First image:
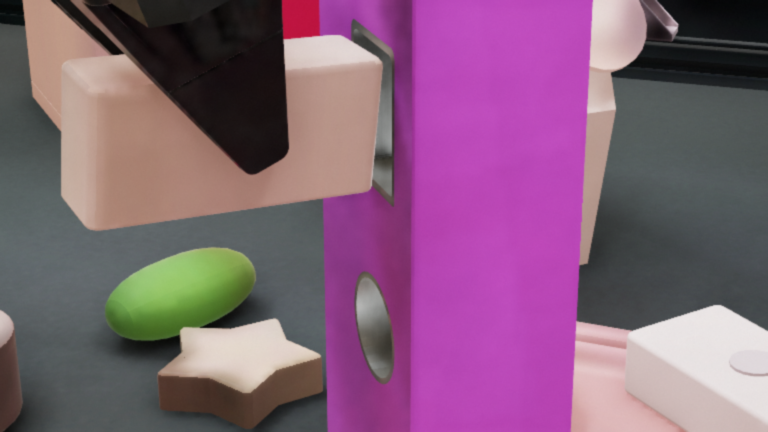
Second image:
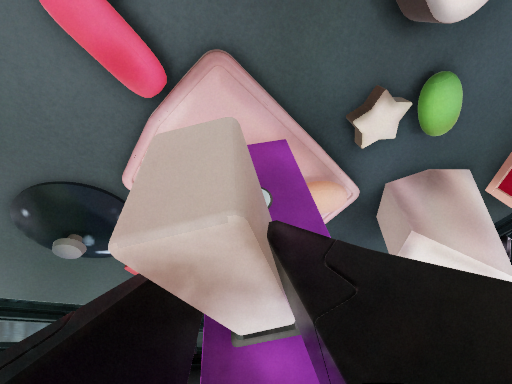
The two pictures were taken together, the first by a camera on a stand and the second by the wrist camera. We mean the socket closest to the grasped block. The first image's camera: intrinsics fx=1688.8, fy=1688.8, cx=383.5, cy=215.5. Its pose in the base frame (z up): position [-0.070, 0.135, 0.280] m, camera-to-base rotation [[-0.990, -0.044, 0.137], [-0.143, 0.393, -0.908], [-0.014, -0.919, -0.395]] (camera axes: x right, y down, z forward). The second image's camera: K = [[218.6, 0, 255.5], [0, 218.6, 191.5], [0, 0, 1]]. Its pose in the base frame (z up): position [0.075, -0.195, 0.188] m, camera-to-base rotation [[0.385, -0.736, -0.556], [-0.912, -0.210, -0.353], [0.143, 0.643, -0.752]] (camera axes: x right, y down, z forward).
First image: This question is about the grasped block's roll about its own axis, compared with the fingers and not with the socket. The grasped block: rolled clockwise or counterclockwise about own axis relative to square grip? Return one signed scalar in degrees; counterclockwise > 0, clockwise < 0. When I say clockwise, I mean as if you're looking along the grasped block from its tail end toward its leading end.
-3
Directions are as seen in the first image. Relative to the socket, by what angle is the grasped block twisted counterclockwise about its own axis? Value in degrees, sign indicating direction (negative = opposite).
-1
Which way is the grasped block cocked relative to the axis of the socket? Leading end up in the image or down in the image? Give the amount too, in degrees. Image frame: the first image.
1° down
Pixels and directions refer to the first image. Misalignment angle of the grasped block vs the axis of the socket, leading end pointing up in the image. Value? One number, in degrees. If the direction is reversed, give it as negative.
-1
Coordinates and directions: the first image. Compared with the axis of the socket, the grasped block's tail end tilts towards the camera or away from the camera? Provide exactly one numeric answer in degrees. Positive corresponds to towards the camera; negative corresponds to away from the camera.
10
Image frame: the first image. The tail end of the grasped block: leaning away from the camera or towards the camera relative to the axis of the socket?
Towards
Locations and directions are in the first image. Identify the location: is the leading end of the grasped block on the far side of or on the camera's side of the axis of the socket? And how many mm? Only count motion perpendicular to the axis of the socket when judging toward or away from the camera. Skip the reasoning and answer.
0.0 mm
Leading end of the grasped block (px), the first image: (359, 111)
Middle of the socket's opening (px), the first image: (372, 111)
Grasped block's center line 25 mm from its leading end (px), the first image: (264, 122)
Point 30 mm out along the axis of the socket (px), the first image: (252, 128)
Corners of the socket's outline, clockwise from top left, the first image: (353, 24), (392, 58), (392, 200), (354, 160)
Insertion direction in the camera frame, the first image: [0.93, -0.15, 0.32]
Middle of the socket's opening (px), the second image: (262, 289)
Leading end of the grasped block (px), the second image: (262, 287)
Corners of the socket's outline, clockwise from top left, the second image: (232, 258), (283, 250), (301, 329), (235, 340)
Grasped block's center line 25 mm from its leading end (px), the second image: (246, 262)
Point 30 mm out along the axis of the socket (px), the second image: (255, 251)
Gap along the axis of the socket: 3.3 mm
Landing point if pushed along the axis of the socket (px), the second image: (262, 290)
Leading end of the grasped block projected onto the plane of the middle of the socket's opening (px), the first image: (372, 109)
